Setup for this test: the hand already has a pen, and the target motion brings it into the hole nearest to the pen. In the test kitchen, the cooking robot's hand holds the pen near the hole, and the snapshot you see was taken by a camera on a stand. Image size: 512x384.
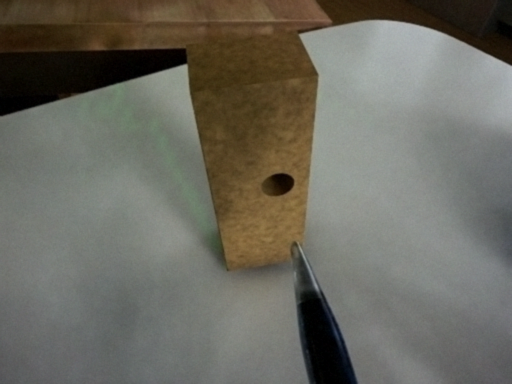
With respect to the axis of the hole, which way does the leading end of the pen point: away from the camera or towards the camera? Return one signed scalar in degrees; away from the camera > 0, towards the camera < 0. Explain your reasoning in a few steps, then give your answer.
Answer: If it were straight, the pen would be seen about 58° from end-on
It's seen about 64° from end-on
Its rear end leans 64 - 58 = 6° away from the camera, so its leading end points towards the camera
=> -6
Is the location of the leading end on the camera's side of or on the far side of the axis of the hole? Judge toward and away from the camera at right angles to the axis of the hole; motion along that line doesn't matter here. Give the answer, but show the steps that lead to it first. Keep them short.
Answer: Leading end at (294, 242), hole at (277, 185)
Gap along the axis ≈ 25.8 mm
Pushed straight in, it lands at (277, 180)
Its miss has a component of 4.8 px towards the camera
Scale that way ≈ 1.89 px/mm
Offset = 4.8 / 1.89 = 2.5 mm
=> camera's side
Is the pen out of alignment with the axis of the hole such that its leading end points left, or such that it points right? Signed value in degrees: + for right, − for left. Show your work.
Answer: Leading end at (294, 242)
30 mm back along its center line: (323, 346)
If it were straight, that would be at (321, 343)
The difference has a component of 0.5 px right
At about 3.98 px/mm, that's 0.5 / 3.98 = 0.1 mm
Its rear end leans asin(0.1 / 30) = 0° that way
=> 0
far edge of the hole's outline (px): (280, 195)
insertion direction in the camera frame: [-0.16, -0.74, 0.65]
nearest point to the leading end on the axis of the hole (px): (294, 247)
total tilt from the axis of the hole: 6°
